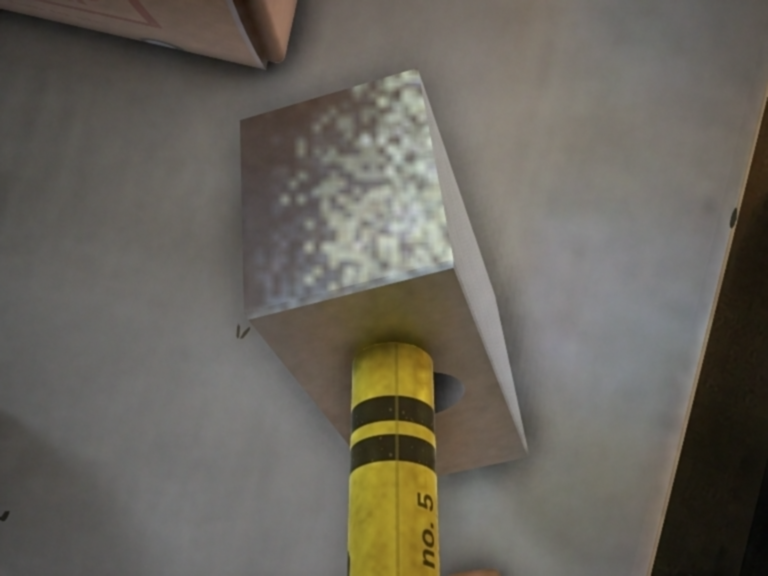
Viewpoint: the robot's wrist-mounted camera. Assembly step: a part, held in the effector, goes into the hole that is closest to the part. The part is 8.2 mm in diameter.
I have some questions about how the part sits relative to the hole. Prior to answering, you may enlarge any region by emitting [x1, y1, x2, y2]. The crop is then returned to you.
[200, 196, 580, 576]
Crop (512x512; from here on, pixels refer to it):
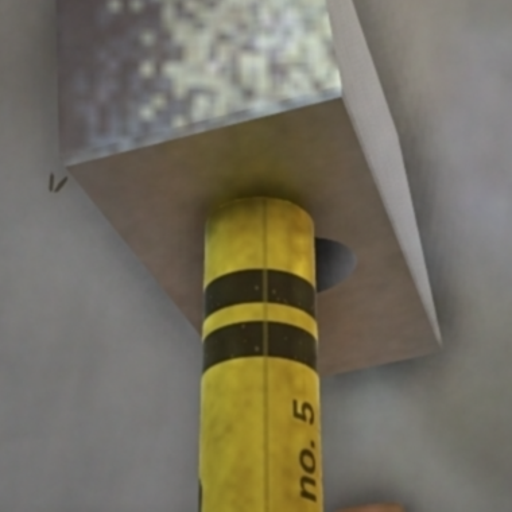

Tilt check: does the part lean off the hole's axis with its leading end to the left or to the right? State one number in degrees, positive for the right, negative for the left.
6

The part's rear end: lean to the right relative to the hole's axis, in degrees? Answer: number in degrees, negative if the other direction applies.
-6

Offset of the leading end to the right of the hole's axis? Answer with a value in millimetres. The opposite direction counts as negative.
-2

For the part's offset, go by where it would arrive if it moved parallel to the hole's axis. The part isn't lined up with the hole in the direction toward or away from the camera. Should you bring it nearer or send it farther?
Farther

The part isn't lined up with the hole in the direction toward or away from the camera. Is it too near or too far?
Too near

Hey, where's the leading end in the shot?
[259, 222]

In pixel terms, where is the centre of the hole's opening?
[293, 269]

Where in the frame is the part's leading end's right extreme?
[313, 220]

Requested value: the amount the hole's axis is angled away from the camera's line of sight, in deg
63

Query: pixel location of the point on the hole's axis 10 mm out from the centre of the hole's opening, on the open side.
[309, 383]

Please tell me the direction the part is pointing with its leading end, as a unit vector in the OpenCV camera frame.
[0.00, -0.82, 0.57]

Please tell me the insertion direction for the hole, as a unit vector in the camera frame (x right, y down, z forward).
[-0.11, -0.82, 0.57]

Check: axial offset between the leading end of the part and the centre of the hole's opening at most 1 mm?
Yes

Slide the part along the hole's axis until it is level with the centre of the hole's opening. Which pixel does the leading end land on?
[258, 216]

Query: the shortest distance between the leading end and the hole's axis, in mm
10
